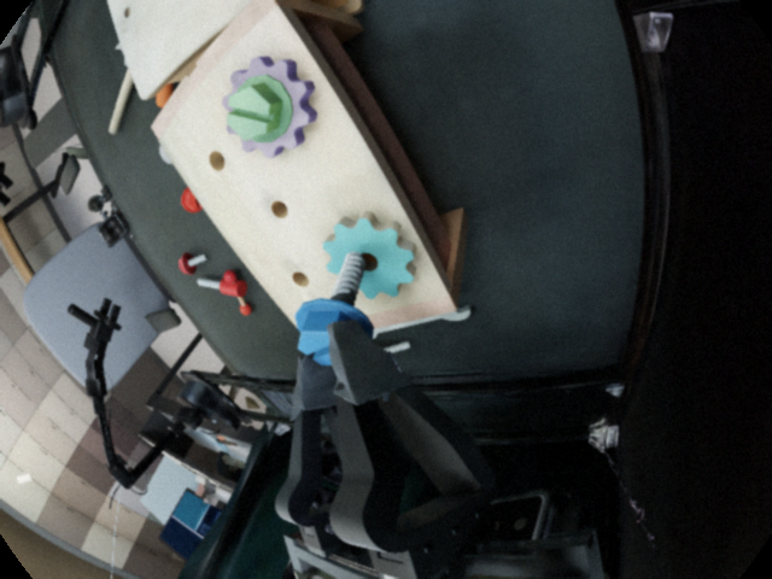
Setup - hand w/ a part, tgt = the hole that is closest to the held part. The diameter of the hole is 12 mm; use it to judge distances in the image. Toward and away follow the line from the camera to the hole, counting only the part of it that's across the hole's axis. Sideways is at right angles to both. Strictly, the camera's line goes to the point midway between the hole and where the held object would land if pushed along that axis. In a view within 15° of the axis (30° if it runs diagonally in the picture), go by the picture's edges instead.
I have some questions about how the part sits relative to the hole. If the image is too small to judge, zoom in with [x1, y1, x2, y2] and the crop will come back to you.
[280, 200, 410, 330]
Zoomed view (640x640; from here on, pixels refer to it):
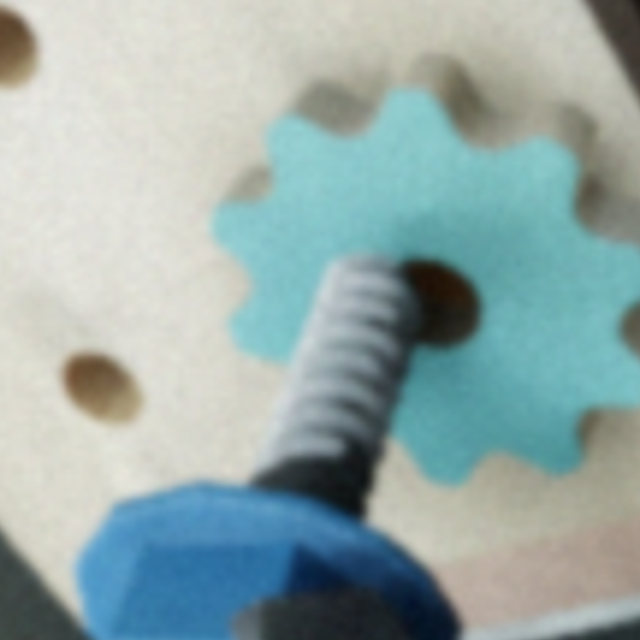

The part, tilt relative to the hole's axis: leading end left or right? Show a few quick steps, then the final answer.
Leading end at (370, 288)
30 mm back along its center line: (303, 489)
If it were straight, that would be at (266, 466)
The difference has a component of 43.5 px right
At about 10.63 px/mm, that's 43.5 / 10.63 = 4.1 mm
Its rear end leans asin(4.1 / 30) = 8° that way, so its leading end points left
=> Left

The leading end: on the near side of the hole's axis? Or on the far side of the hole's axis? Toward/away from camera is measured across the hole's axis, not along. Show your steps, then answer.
Leading end at (370, 288), hole at (429, 304)
Gap along the axis ≈ 4.3 mm
Pushed straight in, it lands at (383, 267)
Its miss has a component of 10.1 px to the near side
Scale that way ≈ 7.02 px/mm
Offset = 10.1 / 7.02 = 1.4 mm
=> Near side
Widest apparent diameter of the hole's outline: 108 px
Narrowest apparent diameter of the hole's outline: 83 px
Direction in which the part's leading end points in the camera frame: [0.14, -0.70, 0.70]
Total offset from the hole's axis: 6.7 mm
